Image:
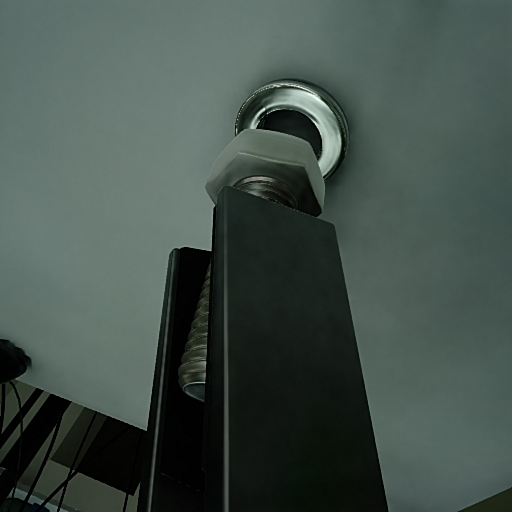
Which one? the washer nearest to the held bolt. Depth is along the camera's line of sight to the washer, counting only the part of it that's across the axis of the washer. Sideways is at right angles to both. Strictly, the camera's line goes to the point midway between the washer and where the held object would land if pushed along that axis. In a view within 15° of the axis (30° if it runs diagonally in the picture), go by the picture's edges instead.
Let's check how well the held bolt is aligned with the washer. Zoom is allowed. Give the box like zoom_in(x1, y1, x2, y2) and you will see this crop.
zoom_in(160, 50, 400, 290)
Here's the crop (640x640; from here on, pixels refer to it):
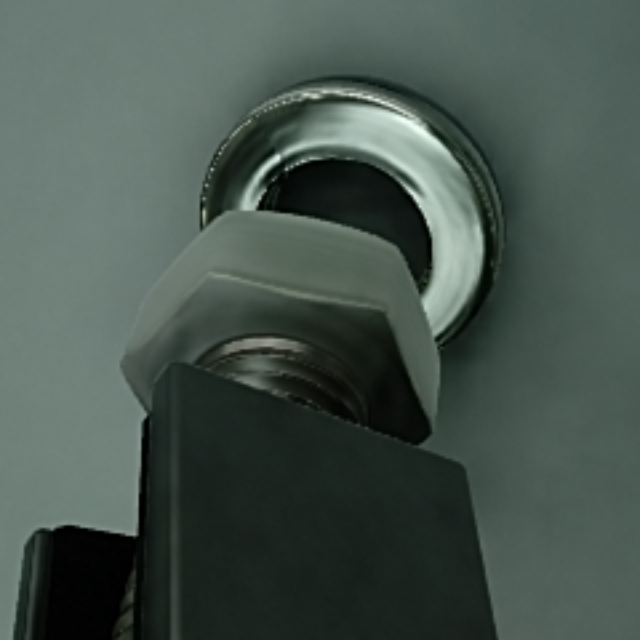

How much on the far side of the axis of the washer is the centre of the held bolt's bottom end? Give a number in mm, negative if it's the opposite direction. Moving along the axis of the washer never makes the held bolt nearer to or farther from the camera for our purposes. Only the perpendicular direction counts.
2

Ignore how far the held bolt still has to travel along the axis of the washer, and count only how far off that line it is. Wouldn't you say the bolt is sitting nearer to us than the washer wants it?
No

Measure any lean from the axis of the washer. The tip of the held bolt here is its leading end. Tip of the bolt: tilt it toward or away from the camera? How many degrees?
Away, 3.8°

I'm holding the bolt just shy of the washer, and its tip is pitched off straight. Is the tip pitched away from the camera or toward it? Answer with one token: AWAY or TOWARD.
TOWARD

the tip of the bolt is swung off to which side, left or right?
left

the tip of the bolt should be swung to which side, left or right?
right
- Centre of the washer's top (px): (340, 246)
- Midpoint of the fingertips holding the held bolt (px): (233, 511)
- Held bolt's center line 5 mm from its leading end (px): (285, 358)
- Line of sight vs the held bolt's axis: 42.2 deg
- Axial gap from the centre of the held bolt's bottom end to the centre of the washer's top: 15 mm
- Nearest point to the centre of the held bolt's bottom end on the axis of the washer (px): (303, 315)
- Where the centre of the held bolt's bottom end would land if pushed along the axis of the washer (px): (330, 257)
